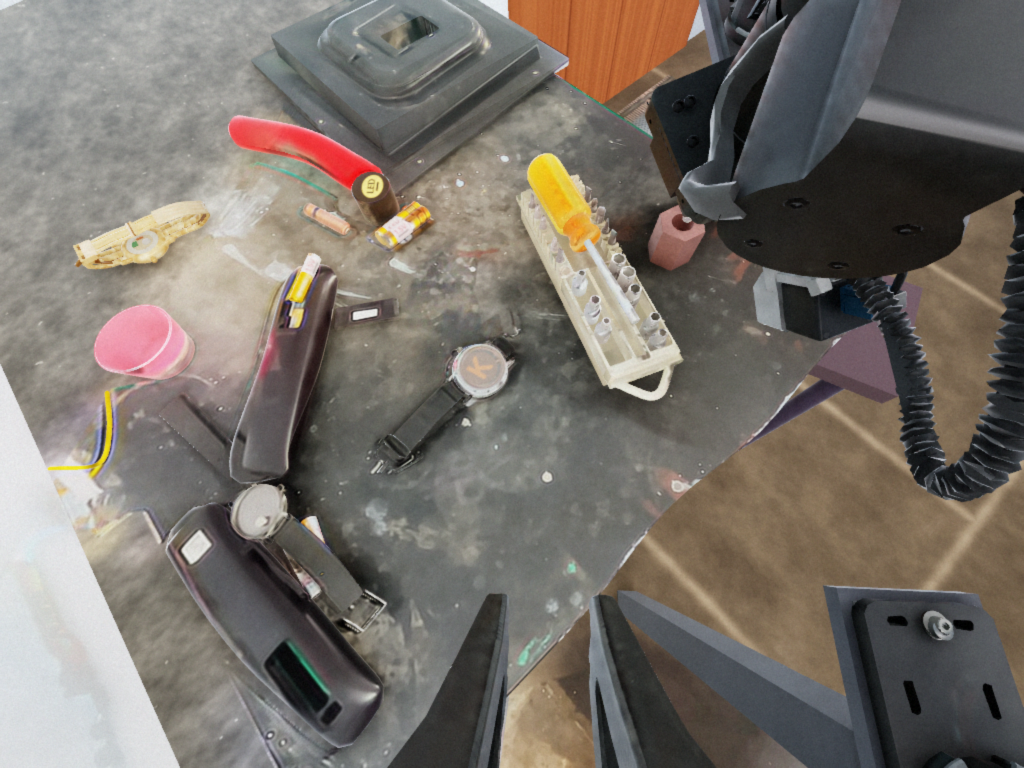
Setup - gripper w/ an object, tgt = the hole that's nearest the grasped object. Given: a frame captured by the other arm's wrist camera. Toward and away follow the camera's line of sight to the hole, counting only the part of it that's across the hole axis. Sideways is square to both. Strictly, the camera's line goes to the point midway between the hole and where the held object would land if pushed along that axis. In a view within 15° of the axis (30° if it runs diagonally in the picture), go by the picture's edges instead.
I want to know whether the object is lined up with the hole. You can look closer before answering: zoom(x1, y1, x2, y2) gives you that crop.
zoom(620, 170, 720, 270)
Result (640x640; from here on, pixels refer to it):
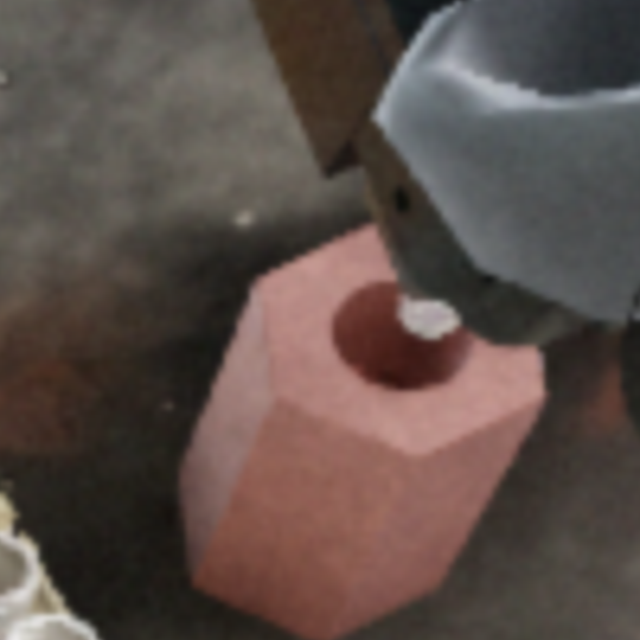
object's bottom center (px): (427, 311)
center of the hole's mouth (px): (401, 335)
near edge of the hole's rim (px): (377, 385)
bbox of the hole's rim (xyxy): [330, 281, 473, 390]
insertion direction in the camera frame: [0.04, 0.36, 0.93]
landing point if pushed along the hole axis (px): (404, 359)
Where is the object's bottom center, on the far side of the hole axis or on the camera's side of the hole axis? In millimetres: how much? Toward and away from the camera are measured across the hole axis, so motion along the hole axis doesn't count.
3 mm to the camera's side
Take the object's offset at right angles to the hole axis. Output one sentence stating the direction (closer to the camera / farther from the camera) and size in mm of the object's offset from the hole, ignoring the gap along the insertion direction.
The object is 3 mm closer to the camera.
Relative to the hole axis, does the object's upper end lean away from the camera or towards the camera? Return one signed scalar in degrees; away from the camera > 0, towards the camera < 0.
-14.7
